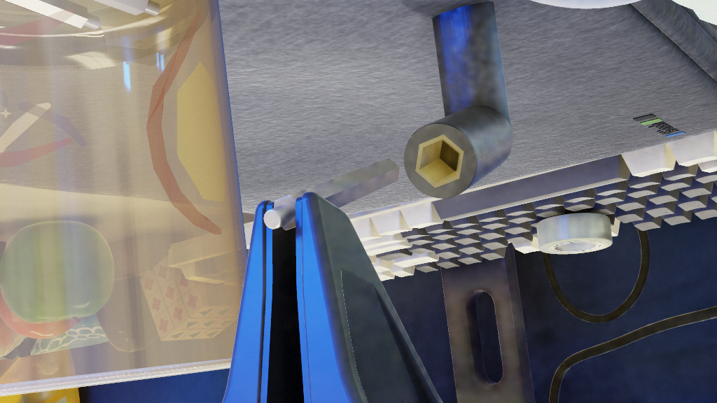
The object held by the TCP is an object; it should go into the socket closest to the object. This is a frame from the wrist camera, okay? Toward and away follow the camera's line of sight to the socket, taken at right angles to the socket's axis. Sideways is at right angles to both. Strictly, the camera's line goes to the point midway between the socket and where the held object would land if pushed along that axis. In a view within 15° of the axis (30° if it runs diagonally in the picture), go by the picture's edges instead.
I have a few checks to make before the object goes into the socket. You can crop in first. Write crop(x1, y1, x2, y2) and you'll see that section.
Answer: crop(270, 70, 470, 270)
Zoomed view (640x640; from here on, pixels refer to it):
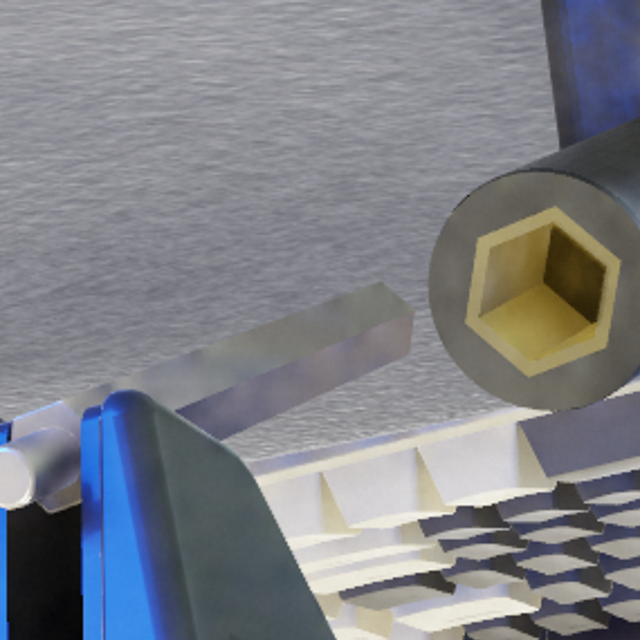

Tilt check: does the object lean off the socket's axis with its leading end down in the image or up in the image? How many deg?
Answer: down, 2°

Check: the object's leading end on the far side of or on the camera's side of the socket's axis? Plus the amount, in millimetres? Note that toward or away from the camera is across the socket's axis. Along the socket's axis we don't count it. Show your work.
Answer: Leading end at (376, 324), socket at (541, 292)
Gap along the axis ≈ 26.3 mm
Pushed straight in, it lands at (517, 253)
Its miss has a component of 3.1 px away from the camera
Scale that way ≈ 13.47 px/mm
Offset = 3.1 / 13.47 = 0.2 mm
Final answer: far side, 0.2 mm

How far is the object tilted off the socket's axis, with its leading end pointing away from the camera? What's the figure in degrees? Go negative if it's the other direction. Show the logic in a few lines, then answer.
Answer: If it were straight, the object would be seen about 25° from end-on
It's seen about 21° from end-on
Its rear end leans 25 - 21 = 4° towards the camera, so its leading end points away from the camera
Final answer: 4
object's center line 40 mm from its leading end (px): (97, 440)
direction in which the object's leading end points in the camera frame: [0.36, -0.17, 0.92]
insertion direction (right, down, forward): [0.40, -0.22, 0.89]
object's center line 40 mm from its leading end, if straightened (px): (65, 482)
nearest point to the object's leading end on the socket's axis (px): (404, 369)
